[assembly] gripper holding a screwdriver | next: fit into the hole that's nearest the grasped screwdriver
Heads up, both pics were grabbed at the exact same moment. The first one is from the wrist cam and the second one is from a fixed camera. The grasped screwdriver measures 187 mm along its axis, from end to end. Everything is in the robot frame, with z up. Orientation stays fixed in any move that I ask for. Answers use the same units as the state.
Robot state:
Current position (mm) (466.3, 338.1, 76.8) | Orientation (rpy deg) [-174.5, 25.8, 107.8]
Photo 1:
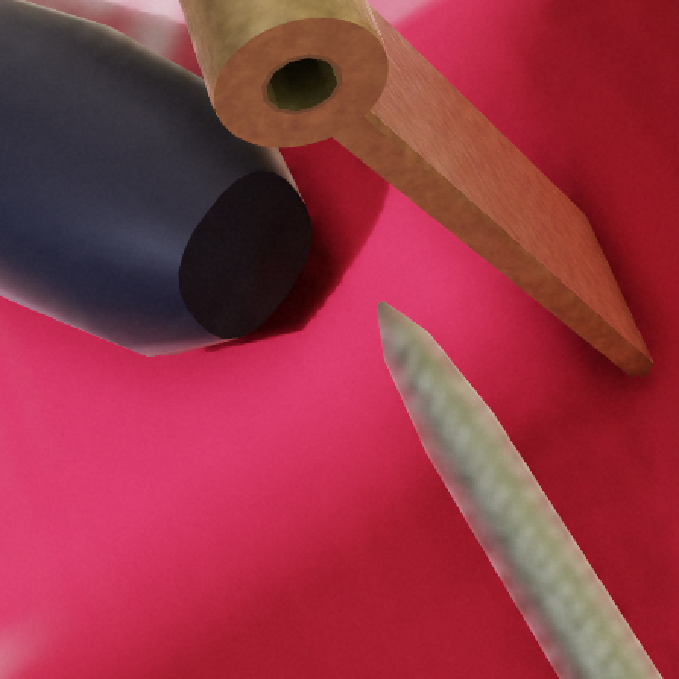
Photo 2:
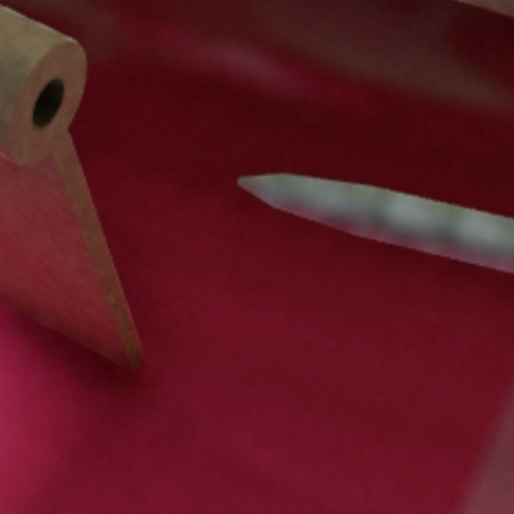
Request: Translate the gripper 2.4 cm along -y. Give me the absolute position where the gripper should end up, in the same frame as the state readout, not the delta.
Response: (466.3, 314.1, 76.8)
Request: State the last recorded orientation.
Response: [-174.5, 25.8, 107.8]
